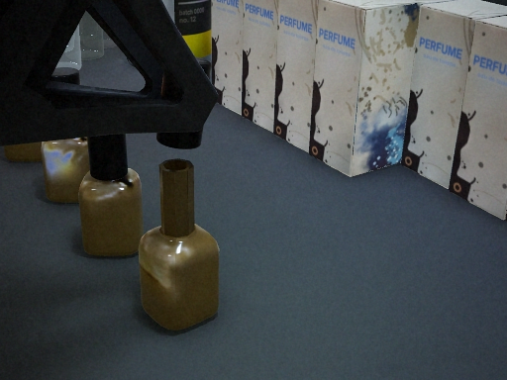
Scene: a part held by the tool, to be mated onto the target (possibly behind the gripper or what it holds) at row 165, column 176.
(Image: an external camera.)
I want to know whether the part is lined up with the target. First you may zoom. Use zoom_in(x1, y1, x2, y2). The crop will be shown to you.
zoom_in(140, 100, 240, 200)
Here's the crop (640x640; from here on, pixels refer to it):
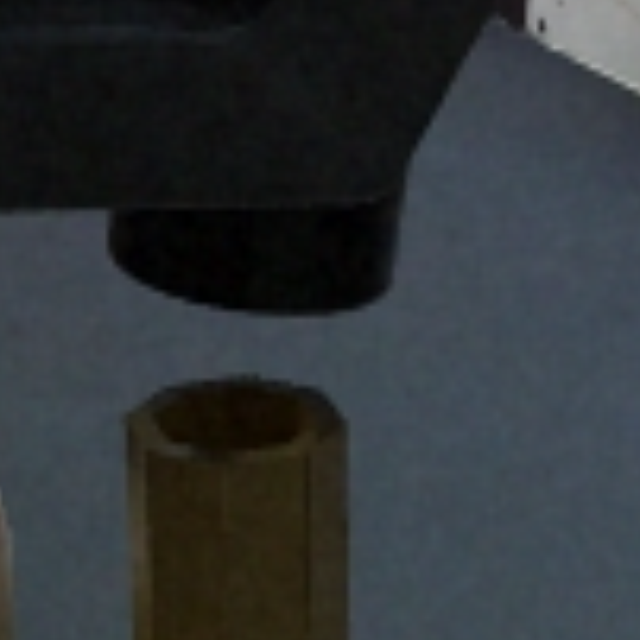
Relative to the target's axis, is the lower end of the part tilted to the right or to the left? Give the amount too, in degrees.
8° left
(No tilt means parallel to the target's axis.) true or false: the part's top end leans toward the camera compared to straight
false
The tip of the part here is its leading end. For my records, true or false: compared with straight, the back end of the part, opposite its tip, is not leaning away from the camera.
False
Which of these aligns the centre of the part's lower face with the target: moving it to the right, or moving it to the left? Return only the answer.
Left
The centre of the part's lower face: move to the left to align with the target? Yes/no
Yes
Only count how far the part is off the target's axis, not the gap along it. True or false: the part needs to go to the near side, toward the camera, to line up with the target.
True
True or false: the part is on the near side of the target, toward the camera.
False
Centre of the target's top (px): (234, 419)
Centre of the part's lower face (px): (249, 275)
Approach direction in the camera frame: [-0.02, 0.90, 0.44]
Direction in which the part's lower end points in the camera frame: [-0.15, 0.93, 0.35]
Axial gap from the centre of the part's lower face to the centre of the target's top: 6 mm
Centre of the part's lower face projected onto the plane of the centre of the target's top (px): (252, 371)
